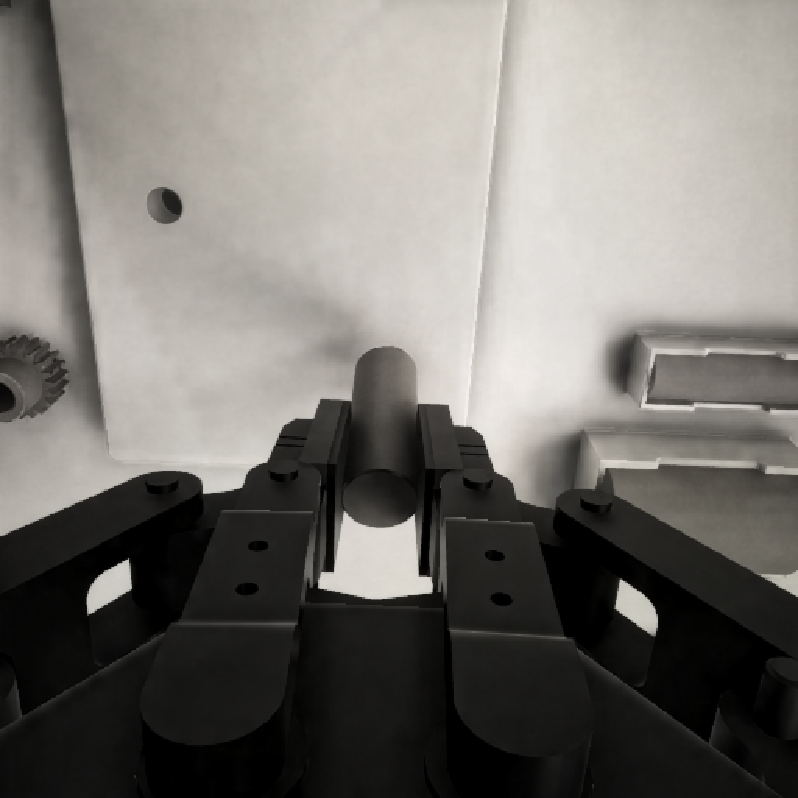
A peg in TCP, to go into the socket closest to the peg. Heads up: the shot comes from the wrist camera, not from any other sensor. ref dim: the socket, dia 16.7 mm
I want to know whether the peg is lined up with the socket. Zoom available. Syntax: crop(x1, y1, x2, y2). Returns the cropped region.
crop(210, 240, 490, 520)
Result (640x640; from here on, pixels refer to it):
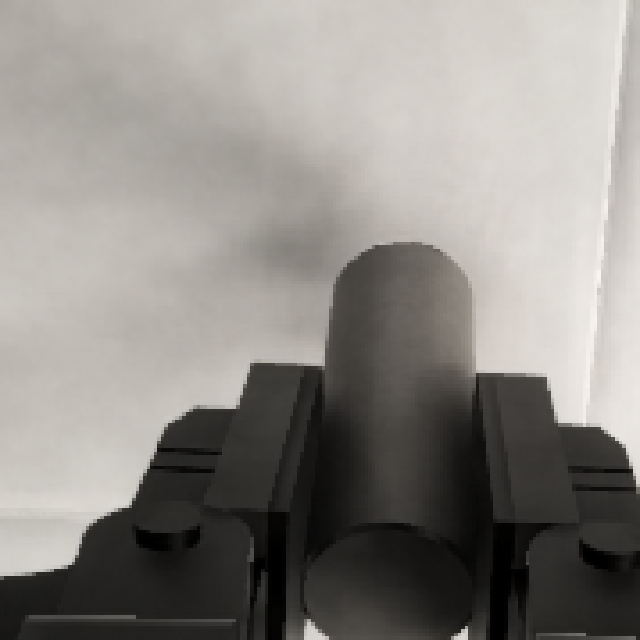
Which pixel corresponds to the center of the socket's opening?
(402, 306)
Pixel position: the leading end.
(402, 301)
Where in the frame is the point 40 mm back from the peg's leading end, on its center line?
(391, 528)
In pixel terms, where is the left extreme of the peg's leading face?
(331, 299)
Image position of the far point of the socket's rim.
(401, 369)
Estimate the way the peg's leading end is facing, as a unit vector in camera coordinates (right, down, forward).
[0.01, -0.56, 0.83]
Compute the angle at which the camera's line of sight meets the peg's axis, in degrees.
32.1°
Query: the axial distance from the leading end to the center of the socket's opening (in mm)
14 mm
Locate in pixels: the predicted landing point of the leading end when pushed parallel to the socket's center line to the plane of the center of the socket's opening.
(403, 259)
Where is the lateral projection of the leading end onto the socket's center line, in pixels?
(401, 351)
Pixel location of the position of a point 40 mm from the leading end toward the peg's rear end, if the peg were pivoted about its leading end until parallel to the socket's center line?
(399, 461)
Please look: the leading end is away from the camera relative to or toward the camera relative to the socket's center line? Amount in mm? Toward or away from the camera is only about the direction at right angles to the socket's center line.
Toward, 6 mm
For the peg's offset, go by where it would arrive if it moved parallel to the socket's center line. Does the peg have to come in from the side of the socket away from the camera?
No
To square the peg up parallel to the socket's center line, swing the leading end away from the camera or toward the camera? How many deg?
Away, 10.6°
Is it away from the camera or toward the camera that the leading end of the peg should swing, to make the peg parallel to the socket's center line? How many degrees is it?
Away, 10.6°
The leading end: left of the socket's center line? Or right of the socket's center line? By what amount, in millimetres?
0 mm
